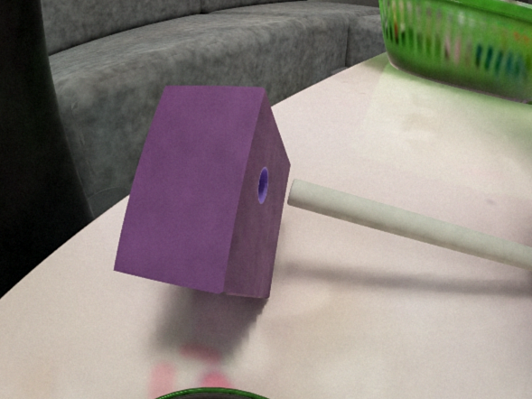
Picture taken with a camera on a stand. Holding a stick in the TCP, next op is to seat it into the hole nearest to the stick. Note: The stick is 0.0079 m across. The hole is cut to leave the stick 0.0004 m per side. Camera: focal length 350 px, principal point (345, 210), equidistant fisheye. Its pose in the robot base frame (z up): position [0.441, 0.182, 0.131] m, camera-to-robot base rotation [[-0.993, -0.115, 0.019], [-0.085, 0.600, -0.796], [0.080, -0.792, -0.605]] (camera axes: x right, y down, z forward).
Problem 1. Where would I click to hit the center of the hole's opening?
(263, 185)

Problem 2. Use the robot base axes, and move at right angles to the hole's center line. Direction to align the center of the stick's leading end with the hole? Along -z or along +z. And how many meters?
0.007 m +z

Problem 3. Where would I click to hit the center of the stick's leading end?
(290, 191)

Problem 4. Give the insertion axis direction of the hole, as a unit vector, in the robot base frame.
[1.00, 0.00, 0.00]

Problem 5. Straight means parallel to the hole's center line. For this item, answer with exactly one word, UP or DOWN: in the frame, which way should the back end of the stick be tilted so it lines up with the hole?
UP

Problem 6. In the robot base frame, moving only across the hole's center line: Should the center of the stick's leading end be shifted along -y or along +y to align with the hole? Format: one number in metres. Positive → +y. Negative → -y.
0.009

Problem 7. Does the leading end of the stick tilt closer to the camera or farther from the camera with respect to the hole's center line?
closer

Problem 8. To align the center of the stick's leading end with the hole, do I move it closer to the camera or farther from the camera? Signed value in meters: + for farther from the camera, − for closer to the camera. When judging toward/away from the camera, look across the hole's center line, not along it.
-0.011

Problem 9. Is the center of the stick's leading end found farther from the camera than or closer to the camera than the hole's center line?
farther

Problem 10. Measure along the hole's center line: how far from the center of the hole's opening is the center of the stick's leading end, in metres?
0.005 m

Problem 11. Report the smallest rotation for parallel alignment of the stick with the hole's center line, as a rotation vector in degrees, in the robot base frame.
[0, 12, 0]
